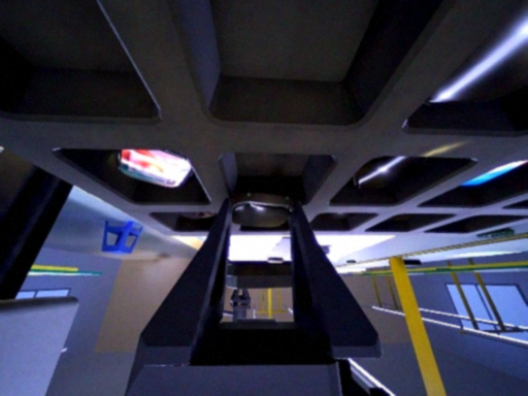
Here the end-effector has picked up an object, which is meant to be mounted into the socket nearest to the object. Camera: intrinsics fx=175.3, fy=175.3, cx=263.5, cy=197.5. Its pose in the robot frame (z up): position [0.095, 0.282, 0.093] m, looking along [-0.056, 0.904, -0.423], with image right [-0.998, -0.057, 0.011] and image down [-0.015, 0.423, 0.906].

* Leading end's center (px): [260, 203]
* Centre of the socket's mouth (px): [273, 186]
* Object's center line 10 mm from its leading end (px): [260, 215]
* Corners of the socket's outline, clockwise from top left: [216, 152], [343, 155], [306, 206], [231, 205]
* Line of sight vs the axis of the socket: 61°
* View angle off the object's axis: 68°
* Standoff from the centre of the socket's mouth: 2.8 mm
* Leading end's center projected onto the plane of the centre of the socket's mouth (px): [260, 199]
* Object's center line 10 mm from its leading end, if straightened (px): [260, 215]
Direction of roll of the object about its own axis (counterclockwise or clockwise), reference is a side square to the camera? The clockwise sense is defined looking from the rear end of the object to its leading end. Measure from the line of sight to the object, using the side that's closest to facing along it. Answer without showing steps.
Clockwise
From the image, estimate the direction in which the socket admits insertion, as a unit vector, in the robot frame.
[0.00, 0.00, -1.00]
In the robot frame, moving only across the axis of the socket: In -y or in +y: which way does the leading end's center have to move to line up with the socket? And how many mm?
-y, 20.8 mm
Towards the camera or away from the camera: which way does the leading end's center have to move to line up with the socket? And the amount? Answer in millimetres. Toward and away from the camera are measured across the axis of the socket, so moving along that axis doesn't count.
Towards, 20.1 mm
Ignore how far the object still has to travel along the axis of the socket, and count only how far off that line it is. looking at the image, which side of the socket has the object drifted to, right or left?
left
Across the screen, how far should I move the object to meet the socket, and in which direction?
9.6 mm to the right
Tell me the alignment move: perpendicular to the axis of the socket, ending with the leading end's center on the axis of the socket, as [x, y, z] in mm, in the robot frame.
[-7.9, -20.8, 0.0]
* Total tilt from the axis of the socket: 2°
